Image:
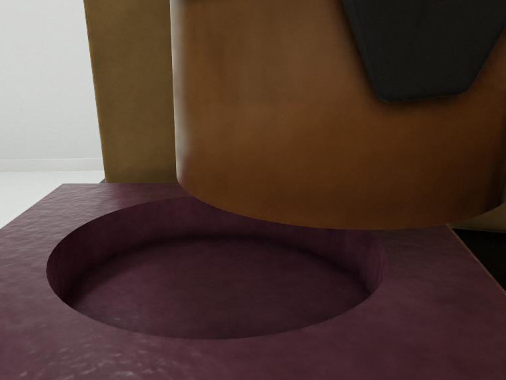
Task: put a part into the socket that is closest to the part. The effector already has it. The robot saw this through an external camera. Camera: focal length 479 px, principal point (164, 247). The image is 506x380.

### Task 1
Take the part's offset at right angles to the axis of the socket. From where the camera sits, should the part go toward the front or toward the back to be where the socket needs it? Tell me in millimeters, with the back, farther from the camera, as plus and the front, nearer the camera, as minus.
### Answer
-20 mm
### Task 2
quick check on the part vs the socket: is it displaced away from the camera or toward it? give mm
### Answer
away from the camera, 20 mm
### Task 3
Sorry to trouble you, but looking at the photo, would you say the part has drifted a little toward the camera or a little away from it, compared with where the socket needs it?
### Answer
away
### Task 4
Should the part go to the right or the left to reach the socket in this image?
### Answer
The left
